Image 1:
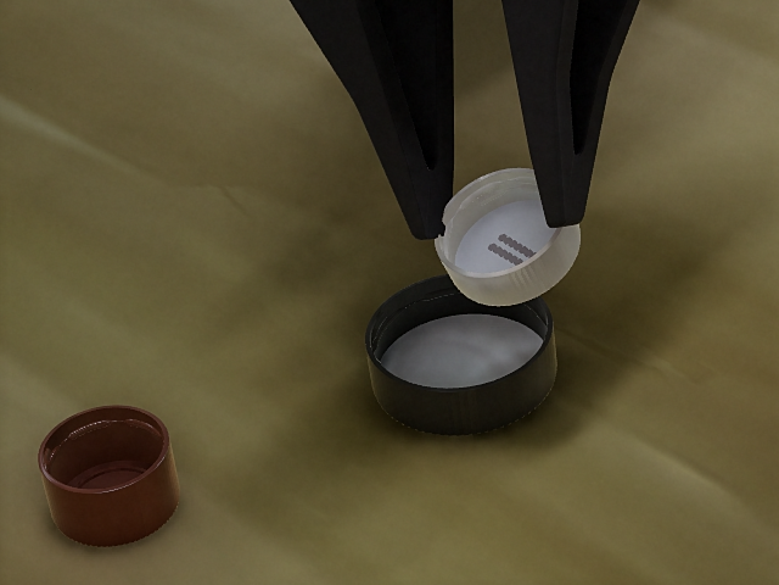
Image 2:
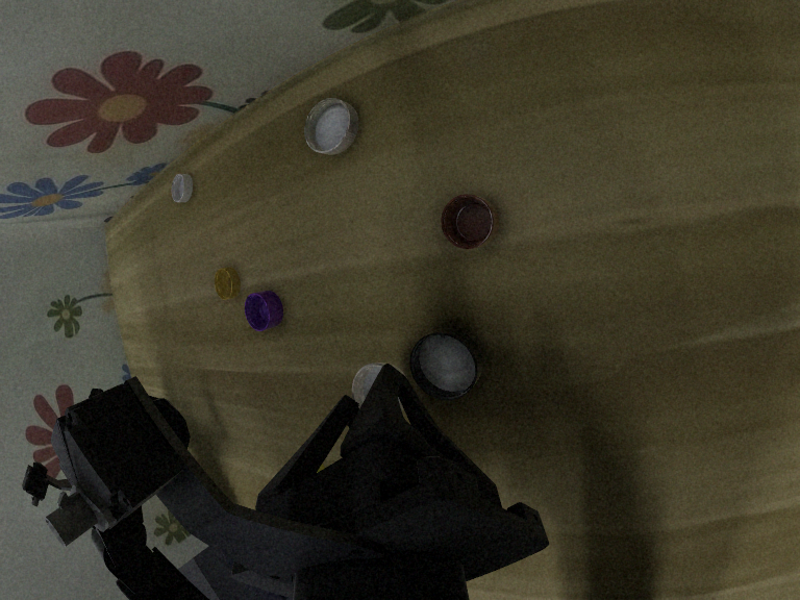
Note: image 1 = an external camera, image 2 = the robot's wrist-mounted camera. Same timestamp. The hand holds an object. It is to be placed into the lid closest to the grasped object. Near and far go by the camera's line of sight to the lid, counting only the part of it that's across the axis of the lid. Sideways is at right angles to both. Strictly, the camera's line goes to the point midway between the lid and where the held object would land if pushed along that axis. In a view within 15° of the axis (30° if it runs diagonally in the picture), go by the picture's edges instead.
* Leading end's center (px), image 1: [516, 252]
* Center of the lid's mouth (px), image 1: [458, 330]
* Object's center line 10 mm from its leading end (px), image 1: [501, 224]
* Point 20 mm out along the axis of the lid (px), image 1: [449, 261]
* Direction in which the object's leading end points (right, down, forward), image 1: [0.36, 0.61, 0.71]
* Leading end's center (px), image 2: [385, 390]
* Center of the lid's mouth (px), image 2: [442, 367]
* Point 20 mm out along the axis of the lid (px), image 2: [429, 379]
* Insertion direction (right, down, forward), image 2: [0.46, -0.17, 0.87]
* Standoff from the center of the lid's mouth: 31.8 mm
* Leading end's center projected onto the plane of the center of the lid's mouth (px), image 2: [410, 370]
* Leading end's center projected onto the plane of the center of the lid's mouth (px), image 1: [529, 364]
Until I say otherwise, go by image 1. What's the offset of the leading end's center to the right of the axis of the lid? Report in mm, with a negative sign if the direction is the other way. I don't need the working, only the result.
14.9
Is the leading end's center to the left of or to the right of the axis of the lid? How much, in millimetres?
Right, 14.9 mm
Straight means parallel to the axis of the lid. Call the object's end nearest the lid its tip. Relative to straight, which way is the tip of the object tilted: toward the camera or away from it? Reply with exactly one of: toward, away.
away
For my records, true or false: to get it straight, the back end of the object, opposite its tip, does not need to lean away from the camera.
False
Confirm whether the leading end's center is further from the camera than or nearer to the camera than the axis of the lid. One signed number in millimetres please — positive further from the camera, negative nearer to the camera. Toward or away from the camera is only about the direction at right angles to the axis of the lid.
-15.4
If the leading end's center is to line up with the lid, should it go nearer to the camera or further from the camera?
Further
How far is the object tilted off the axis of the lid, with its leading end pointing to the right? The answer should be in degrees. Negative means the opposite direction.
14.9
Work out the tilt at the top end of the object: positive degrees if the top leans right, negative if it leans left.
-14.9°
